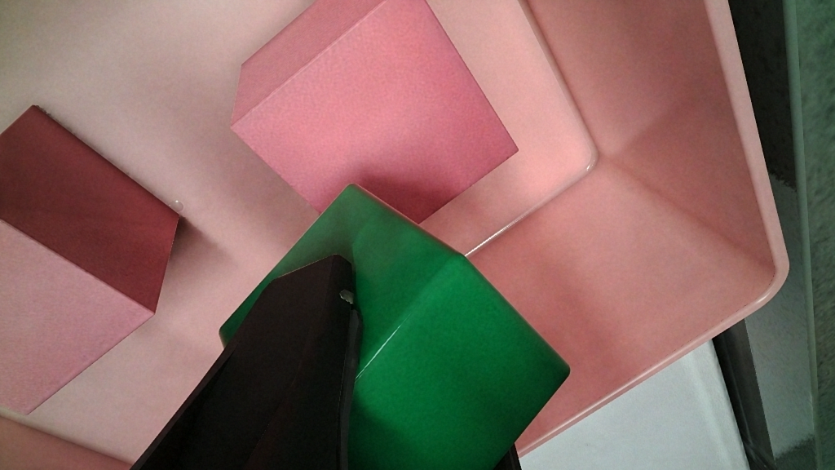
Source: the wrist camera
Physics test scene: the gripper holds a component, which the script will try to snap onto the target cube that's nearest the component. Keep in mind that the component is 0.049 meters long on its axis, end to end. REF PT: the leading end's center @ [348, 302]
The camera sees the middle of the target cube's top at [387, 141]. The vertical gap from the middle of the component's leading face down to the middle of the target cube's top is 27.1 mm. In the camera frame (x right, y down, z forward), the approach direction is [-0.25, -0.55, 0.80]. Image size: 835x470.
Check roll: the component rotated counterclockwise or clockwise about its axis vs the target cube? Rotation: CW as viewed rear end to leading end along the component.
counterclockwise
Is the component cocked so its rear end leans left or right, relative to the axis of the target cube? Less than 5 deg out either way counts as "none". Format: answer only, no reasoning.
right
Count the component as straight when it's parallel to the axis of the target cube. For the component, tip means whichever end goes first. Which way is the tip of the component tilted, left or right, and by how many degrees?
Left, 17 degrees
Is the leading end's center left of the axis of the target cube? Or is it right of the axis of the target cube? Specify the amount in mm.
24 mm left
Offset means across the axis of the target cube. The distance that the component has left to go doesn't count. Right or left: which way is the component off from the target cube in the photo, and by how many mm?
Left, 24 mm
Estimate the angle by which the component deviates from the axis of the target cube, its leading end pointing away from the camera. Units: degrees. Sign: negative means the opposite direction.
+6
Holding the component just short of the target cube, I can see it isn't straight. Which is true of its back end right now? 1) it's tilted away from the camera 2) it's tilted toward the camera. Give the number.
2
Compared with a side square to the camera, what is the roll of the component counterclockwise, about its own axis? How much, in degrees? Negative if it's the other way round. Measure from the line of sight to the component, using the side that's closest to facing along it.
+10
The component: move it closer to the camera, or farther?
Closer
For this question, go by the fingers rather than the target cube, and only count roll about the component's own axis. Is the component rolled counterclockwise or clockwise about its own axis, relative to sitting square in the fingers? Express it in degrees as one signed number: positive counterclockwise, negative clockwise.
+1
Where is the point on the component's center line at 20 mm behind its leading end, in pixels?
[381, 340]
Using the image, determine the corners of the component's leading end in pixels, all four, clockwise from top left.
[349, 178], [454, 279], [347, 404], [213, 330]
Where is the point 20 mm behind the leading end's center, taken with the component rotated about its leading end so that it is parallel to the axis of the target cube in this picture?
[360, 357]
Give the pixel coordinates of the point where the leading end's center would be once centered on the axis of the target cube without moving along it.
[410, 186]
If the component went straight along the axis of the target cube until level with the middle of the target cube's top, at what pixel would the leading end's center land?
[336, 245]
